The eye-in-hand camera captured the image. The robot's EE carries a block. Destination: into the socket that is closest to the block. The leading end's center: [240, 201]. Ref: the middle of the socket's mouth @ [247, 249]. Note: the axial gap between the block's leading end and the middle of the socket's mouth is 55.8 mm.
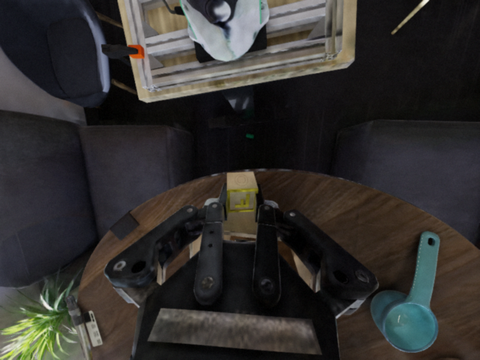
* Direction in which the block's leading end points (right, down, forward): [0.00, 0.82, 0.57]
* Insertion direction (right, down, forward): [-0.03, 0.98, 0.20]
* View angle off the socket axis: 53°
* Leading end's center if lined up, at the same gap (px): [249, 203]
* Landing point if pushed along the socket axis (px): [238, 246]
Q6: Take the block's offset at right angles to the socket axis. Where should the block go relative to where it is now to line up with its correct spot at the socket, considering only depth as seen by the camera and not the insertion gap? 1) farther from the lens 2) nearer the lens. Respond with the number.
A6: 2
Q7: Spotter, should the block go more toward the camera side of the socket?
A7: Yes
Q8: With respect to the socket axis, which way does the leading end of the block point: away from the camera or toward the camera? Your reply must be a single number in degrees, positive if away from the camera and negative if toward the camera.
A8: 23
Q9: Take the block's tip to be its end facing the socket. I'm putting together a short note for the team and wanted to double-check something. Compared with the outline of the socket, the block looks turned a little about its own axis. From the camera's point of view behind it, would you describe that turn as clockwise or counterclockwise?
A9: Counterclockwise
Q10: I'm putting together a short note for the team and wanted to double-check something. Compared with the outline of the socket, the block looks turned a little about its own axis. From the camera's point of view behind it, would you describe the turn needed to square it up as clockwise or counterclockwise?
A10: Clockwise
